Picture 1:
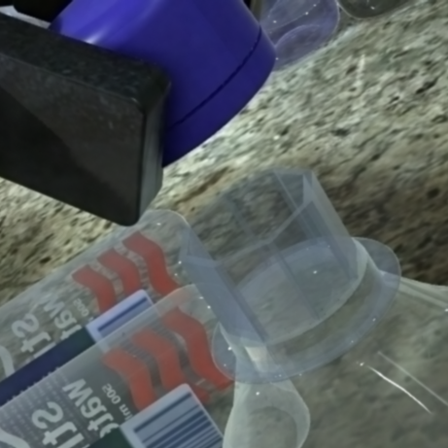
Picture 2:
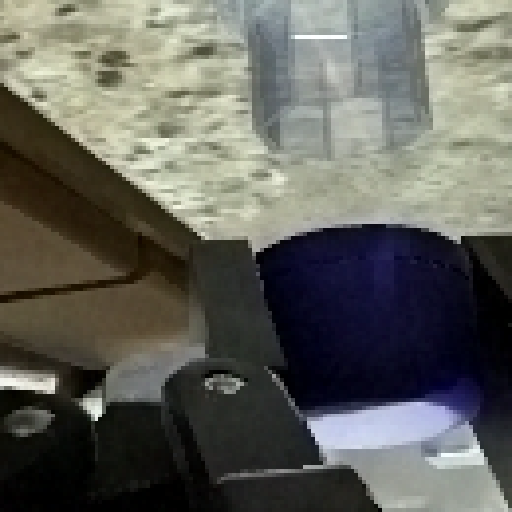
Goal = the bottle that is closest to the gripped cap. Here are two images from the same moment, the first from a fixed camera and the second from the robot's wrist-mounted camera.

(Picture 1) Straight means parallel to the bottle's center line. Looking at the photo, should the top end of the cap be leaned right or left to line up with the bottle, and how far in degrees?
Right, 5.2°
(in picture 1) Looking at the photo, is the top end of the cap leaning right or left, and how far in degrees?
Left, 5.2°
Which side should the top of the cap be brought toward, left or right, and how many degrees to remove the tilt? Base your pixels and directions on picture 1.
Right, 5.2°
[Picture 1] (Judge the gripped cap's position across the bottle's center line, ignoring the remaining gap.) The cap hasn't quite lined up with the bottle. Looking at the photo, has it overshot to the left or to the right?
It has overshot to the right.
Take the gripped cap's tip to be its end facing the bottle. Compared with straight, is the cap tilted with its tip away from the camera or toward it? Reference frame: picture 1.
It's tilted with its tip toward the camera.
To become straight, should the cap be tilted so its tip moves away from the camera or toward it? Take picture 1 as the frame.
It should be tilted so its tip moves away from the camera.
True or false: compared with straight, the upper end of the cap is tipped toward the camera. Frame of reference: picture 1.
False
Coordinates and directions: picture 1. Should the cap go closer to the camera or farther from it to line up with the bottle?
Farther
